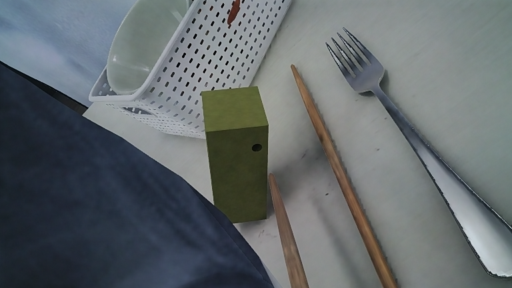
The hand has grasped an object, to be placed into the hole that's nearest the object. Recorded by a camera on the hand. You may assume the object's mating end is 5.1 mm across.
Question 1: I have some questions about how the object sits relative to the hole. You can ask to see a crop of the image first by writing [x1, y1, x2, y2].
[210, 110, 310, 210]
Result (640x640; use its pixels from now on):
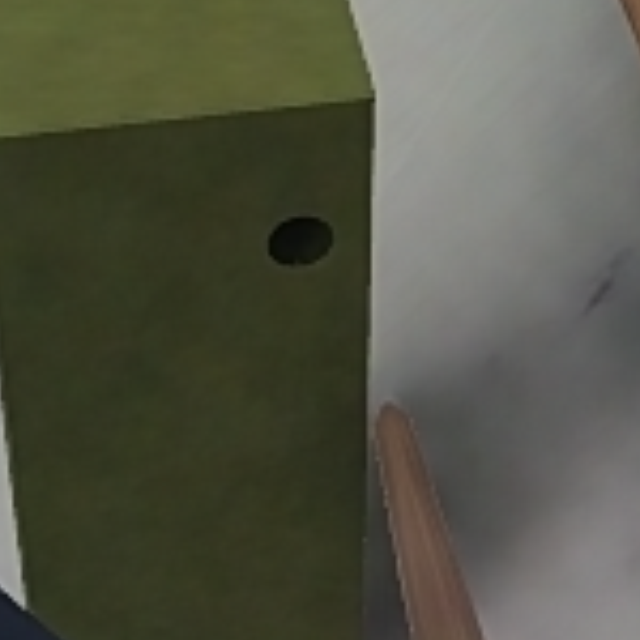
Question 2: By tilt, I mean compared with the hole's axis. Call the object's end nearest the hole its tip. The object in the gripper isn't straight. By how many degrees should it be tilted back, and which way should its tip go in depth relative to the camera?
12°, tip toward the camera
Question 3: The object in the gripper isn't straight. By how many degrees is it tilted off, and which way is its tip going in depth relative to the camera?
12°, tip away from the camera
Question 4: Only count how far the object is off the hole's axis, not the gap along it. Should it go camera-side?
Yes.
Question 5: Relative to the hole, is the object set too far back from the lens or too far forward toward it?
Too far back from the lens, 18.8 mm.
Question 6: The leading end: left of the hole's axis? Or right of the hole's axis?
right
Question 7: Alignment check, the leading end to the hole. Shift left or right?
left
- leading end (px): (387, 408)
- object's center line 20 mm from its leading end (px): (421, 538)
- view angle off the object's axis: 35°
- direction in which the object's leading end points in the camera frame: [-0.11, -0.50, 0.86]
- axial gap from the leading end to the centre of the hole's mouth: 5.0 mm
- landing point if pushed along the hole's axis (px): (377, 370)
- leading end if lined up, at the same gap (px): (309, 279)
